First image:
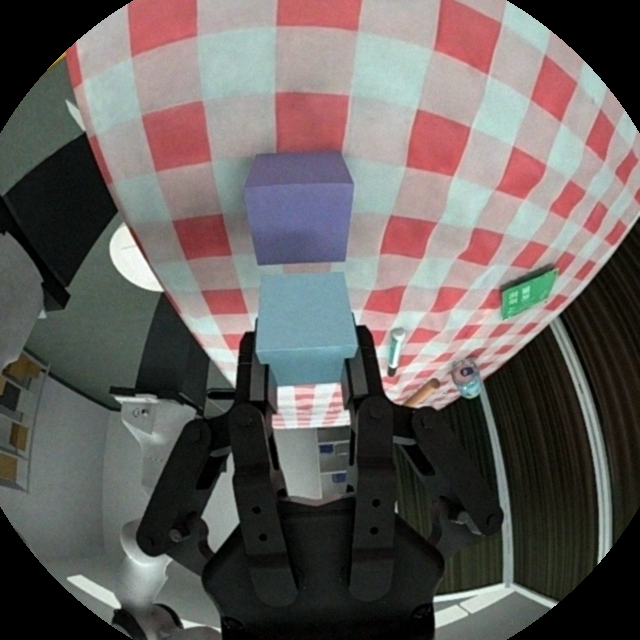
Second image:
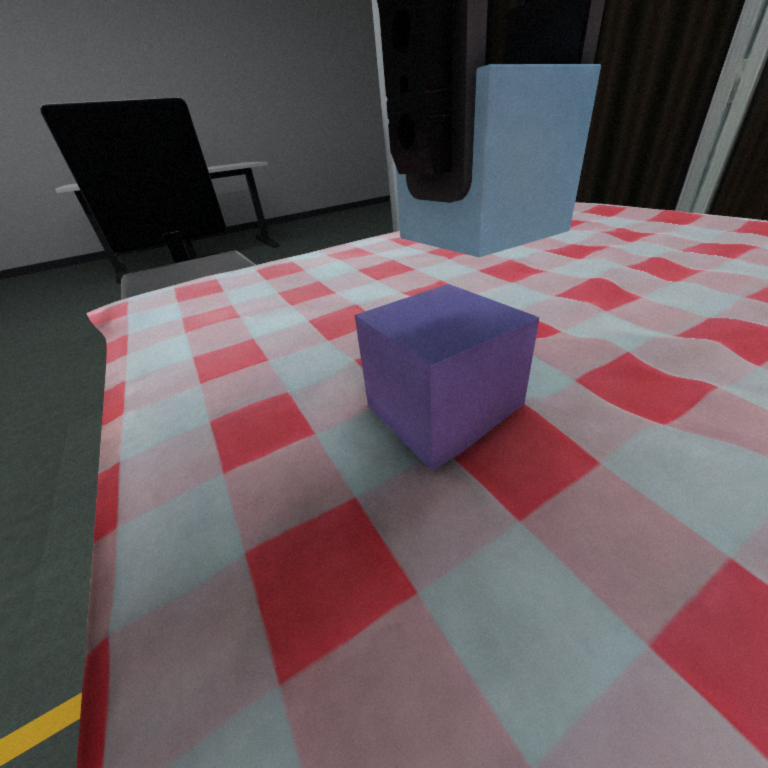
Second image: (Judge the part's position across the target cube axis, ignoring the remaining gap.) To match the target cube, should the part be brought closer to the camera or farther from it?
Farther
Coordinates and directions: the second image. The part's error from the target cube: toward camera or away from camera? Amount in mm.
Toward camera, 13 mm.
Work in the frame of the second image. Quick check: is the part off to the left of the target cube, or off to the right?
It's off to the right.
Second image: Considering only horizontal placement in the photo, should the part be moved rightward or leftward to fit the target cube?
It should be moved leftward.
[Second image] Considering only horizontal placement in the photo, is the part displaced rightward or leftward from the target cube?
It's displaced rightward.
